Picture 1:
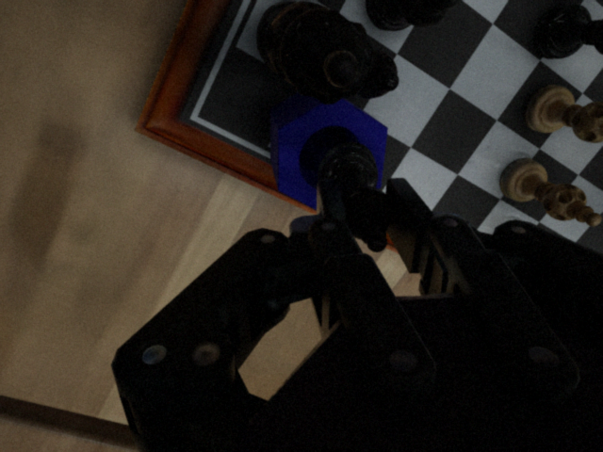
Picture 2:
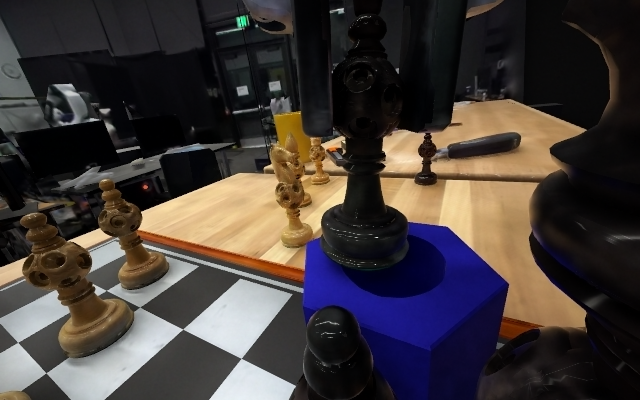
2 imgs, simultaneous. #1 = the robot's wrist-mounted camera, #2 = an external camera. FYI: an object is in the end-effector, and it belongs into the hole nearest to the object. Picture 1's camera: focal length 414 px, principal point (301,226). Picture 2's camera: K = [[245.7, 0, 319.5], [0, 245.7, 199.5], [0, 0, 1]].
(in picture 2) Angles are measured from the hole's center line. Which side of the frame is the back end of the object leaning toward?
Right
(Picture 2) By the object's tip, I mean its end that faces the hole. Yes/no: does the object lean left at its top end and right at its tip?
no
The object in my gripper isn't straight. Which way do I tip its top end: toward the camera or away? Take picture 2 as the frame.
Toward the camera.
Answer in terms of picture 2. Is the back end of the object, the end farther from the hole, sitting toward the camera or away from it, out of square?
Away from it
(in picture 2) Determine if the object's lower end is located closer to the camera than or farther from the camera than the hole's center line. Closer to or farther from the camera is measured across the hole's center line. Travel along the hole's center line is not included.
Farther
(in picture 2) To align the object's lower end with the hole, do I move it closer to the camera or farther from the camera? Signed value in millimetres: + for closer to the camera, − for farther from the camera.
3.5
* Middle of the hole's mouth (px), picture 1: (332,160)
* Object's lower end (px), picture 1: (348,171)
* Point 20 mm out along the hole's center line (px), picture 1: (341,173)
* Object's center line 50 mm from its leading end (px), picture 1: (367,219)
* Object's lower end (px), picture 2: (361,243)
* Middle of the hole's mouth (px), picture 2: (388,258)
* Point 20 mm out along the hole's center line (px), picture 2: (387,198)
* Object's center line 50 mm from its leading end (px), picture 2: (367,73)
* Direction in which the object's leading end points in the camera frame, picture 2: [0.02, 0.94, 0.33]
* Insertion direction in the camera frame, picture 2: [0.12, 0.92, 0.37]
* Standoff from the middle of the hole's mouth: 3.1 mm
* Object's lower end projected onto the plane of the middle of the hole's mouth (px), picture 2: (361,251)
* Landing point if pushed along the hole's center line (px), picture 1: (346,169)
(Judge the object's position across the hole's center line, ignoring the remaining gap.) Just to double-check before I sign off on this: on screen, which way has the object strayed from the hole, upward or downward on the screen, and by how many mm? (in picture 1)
Downward, 5.3 mm
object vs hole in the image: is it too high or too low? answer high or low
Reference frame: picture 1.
low
